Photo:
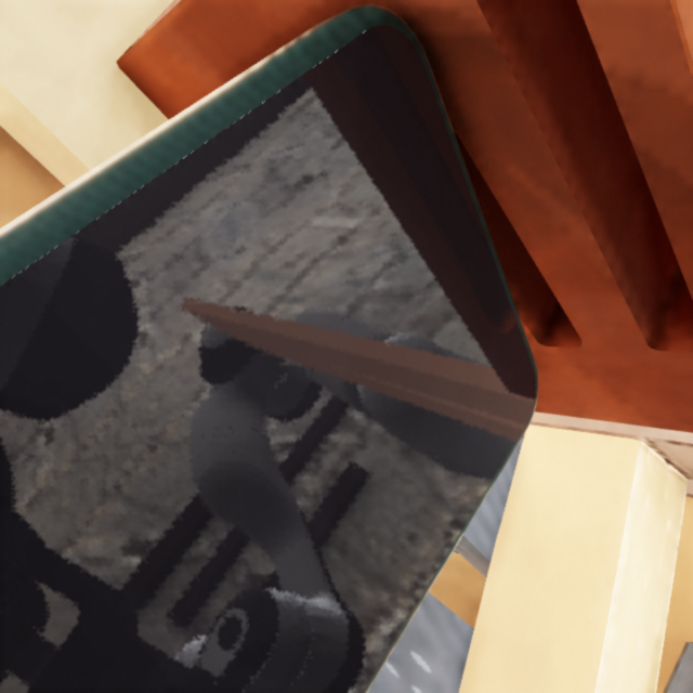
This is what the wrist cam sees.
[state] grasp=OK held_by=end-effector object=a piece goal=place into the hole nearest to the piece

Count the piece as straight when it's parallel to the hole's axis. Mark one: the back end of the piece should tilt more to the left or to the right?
right
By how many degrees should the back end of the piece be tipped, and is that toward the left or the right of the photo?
10.8°, toward the right.
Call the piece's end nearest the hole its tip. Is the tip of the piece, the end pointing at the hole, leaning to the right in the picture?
Yes
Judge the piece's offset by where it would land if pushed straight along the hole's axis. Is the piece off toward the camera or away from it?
toward
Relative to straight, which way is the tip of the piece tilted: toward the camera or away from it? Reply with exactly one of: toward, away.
away
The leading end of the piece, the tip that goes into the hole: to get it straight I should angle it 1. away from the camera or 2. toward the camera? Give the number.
2
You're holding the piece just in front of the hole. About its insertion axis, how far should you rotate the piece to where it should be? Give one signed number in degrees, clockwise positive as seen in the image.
-3.5°
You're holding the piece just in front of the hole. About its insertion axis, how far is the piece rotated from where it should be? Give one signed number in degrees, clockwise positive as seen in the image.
+3.5°
